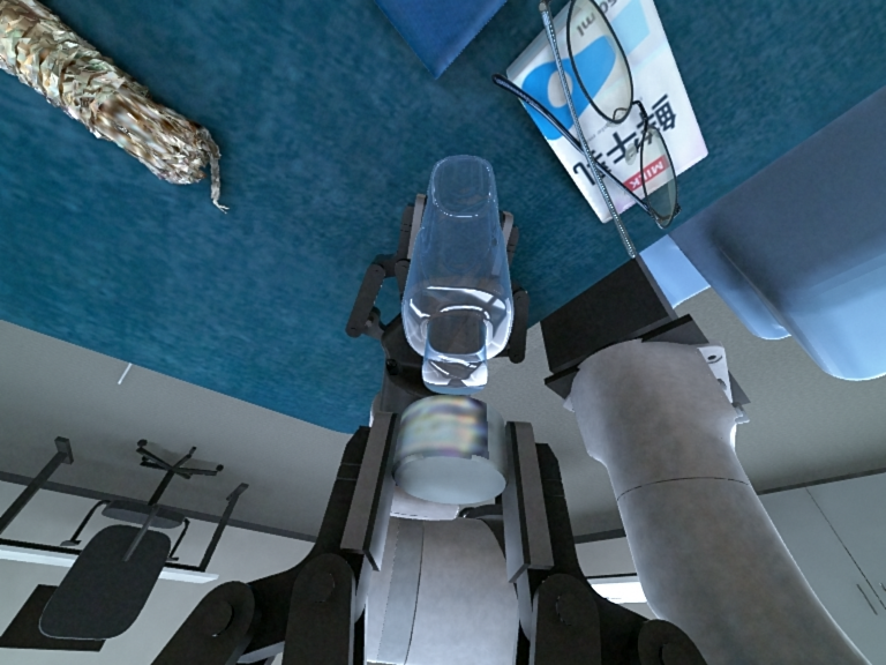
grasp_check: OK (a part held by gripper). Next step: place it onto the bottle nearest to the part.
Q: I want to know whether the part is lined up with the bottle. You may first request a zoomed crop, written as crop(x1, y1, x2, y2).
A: crop(350, 240, 610, 500)
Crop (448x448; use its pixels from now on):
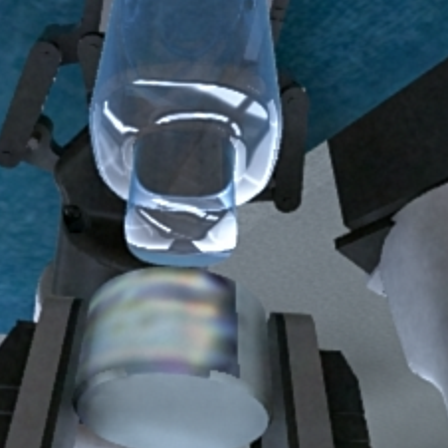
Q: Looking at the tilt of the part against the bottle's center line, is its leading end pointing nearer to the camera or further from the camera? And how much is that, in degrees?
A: 3 degrees further
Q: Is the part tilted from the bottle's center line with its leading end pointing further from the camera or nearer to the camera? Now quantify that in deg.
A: 3 degrees further
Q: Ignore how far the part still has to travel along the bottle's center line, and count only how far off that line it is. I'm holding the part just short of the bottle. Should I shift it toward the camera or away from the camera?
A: I should shift it away from the camera.
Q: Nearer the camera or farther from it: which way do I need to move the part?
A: Farther from it.
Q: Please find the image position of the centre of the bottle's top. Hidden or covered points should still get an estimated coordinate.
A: [180, 235]
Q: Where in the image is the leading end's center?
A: [176, 320]
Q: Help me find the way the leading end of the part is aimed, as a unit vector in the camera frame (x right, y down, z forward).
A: [0.06, -0.69, 0.72]
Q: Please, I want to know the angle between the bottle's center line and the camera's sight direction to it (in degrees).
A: 55
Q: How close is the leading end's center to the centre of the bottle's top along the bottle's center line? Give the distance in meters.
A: 0.024 m
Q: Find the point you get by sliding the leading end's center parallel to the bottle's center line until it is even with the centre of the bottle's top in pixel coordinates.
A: [181, 217]
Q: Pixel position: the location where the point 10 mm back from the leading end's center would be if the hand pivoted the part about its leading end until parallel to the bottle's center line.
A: [174, 373]
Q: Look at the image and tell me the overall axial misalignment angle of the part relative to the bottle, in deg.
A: 3
